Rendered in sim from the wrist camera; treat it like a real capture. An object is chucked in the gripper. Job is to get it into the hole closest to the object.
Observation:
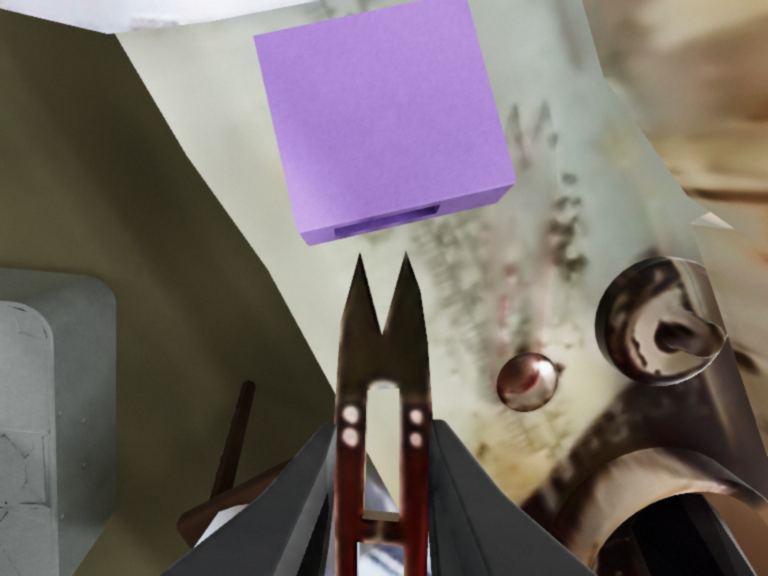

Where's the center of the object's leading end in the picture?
x=383, y=252

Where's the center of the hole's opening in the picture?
x=386, y=220

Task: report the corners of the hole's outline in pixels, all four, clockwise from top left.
x=332, y=229, x=441, y=204, x=436, y=213, x=335, y=236

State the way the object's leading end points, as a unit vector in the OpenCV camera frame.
[0.01, -0.99, 0.12]

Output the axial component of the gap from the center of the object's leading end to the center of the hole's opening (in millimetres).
5

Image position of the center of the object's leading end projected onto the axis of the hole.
x=391, y=241

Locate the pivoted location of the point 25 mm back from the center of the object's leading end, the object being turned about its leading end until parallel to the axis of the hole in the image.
x=407, y=351

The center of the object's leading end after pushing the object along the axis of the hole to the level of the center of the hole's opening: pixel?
x=379, y=234

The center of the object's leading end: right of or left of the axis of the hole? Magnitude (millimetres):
2 mm left

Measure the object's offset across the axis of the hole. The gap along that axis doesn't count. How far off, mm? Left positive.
2 mm

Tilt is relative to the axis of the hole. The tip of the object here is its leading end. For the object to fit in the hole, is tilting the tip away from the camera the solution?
No

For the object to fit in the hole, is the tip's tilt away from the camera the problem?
Yes

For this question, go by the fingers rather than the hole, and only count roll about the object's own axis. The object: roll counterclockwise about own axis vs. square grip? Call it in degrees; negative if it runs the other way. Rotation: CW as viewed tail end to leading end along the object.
2

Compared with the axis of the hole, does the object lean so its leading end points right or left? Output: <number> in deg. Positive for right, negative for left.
14

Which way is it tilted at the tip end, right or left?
right

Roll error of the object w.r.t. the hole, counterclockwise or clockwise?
counterclockwise

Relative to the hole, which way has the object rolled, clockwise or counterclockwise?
counterclockwise

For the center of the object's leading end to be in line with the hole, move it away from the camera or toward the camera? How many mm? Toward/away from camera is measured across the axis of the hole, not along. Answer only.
12 mm toward

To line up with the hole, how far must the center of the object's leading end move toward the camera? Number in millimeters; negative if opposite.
12
